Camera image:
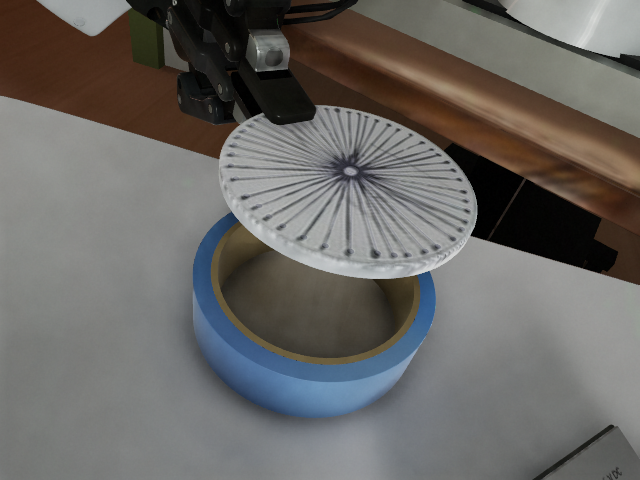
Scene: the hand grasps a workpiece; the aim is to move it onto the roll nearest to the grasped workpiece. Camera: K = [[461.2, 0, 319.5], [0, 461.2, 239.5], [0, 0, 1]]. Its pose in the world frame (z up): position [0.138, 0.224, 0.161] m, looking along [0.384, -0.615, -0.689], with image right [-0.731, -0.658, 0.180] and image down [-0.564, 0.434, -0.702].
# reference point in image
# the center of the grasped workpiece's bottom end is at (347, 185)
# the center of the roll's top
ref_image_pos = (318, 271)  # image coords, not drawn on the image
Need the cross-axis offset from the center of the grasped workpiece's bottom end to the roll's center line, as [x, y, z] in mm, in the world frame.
[-13.0, 26.2, 0.0]
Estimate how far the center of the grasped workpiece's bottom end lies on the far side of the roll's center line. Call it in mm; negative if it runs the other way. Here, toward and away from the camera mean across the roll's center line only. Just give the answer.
+29
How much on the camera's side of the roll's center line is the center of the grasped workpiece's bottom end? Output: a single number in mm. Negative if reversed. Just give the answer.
-29
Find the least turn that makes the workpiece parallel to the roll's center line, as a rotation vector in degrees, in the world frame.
[-1, 0, 0]
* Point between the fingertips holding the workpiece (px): (292, 131)
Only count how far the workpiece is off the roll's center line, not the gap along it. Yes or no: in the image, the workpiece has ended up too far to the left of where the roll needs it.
No
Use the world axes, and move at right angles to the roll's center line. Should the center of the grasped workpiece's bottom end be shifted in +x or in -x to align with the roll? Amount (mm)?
-x, 13 mm
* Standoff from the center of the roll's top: 23 mm
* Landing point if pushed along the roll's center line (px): (336, 225)
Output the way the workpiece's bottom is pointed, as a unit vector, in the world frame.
[0.00, 0.01, -1.00]
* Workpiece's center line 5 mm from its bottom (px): (350, 175)
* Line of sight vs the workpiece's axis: 54°
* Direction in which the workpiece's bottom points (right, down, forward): [-0.19, 0.71, 0.68]
